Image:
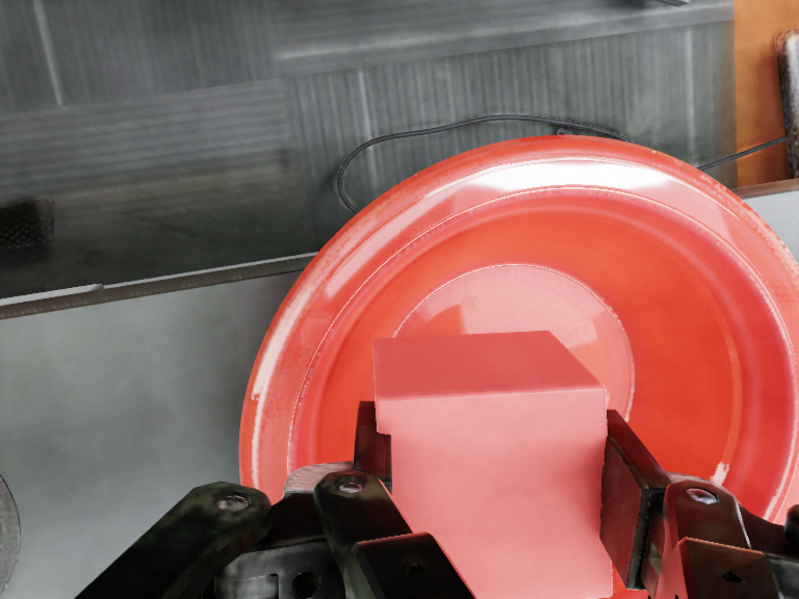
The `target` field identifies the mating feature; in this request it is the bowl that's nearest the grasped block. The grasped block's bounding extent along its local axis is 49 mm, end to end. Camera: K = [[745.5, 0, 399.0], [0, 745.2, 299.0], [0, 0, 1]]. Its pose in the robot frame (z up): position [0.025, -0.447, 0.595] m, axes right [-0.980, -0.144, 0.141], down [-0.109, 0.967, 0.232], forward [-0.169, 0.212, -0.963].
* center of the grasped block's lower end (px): (466, 418)
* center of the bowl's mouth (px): (555, 454)
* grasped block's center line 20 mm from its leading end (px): (477, 444)
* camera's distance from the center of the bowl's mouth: 22.3 cm
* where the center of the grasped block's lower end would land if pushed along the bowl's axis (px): (460, 408)
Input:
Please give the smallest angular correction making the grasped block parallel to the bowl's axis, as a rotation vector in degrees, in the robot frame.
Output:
[-3, -6, 0]
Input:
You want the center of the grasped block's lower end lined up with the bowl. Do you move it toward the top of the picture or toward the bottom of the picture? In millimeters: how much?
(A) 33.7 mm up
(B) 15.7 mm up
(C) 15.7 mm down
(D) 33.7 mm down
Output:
C
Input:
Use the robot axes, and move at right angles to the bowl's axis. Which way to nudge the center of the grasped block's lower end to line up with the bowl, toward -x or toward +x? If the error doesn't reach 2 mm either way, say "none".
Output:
-x
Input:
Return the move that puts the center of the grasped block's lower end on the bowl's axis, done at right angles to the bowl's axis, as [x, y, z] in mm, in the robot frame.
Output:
[-30.2, 11.5, 0.0]
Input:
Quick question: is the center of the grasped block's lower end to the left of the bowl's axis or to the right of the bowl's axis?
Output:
left
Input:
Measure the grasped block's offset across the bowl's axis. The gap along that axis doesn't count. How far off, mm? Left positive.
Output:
28.2 mm
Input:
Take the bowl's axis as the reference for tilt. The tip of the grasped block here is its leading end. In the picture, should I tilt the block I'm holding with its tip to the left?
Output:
Yes
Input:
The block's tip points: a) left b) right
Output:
b
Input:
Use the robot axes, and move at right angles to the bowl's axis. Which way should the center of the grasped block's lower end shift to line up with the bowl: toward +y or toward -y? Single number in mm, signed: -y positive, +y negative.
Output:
-11.5
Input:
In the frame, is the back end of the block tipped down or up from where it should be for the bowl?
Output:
up
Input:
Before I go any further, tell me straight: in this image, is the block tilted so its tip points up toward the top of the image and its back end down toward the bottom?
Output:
No
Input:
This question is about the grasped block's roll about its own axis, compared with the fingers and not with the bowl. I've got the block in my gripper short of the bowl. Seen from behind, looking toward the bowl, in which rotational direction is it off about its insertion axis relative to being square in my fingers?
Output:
Counter-clockwise
